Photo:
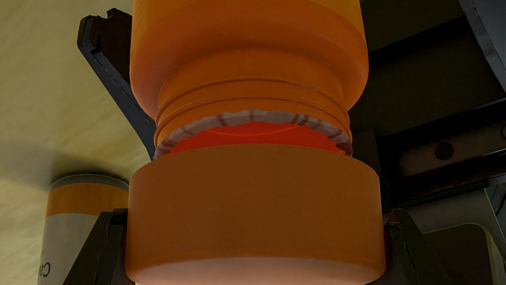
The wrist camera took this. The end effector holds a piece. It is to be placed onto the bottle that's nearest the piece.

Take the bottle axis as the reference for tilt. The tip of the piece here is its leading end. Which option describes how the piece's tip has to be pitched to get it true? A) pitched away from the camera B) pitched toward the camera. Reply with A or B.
A
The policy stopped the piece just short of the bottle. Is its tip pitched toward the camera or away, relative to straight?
Its tip is pitched toward the camera.
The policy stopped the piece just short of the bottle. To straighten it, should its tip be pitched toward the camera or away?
Its tip should be pitched away from the camera.
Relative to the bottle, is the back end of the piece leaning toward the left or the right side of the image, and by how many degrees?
Toward the left side, 2 degrees
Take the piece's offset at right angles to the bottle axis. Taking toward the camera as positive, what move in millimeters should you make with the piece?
3 mm
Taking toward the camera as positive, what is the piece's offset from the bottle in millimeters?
-3 mm
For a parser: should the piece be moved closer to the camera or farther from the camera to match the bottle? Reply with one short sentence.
It should be moved closer to the camera.
